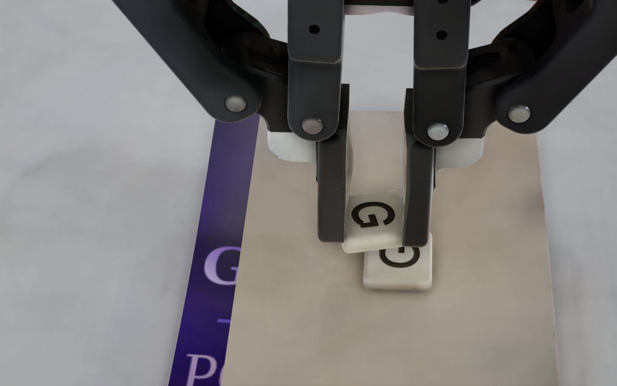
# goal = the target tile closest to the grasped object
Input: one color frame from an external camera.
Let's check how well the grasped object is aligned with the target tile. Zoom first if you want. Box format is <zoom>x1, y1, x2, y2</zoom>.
<zoom>250, 150, 460, 360</zoom>
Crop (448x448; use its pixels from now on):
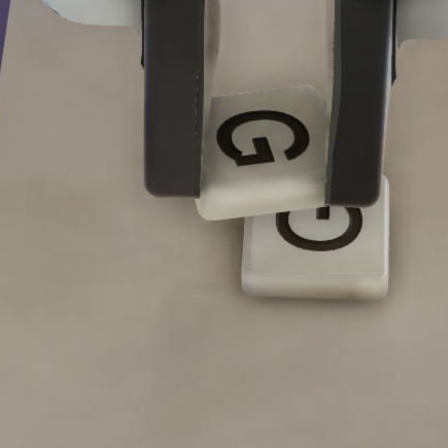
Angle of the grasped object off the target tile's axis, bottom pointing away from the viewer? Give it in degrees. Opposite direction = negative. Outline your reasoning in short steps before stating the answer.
If it were straight, the grasped object would be seen about 40° from end-on
It's seen about 50° from end-on
Its top leans 50 - 40 = 10° away from the viewer, so its bottom points toward the viewer
Answer: -10
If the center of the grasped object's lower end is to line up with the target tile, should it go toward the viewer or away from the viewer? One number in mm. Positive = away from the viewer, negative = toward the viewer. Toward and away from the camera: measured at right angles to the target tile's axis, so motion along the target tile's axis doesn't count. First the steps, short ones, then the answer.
Bottom at (259, 165), target tile at (316, 222)
Gap along the axis ≈ 14.7 mm
Pushed straight on, it lands at (260, 236)
Its miss has a component of 14.7 px toward the viewer
Scale that way ≈ 5.88 px/mm
Offset = 14.7 / 5.88 = 2.5 mm
Answer: 2.5
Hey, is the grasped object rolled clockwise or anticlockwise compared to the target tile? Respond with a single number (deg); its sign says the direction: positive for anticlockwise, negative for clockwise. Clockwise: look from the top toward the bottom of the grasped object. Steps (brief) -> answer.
Across its bottom, its midline runs from (186, 174) to (333, 156)
Matched to the target tile, that would run from (185, 161) to (335, 168)
So it's rolled about 15° anticlockwise
Answer: 15
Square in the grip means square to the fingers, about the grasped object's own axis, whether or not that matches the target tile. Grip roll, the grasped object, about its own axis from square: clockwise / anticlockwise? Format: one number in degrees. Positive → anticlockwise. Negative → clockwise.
14
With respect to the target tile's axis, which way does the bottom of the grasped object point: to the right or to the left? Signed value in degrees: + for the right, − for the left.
-1
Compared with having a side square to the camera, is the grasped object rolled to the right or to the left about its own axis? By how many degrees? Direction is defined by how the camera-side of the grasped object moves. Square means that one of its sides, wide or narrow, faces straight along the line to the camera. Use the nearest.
right, 14 degrees
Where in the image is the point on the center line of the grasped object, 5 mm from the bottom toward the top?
(260, 135)
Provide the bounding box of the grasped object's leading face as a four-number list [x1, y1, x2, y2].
[172, 110, 351, 223]
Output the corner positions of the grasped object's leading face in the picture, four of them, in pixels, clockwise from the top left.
(172, 127), (315, 110), (351, 204), (201, 223)
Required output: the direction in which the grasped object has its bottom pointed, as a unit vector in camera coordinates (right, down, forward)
[0.01, 0.79, 0.62]
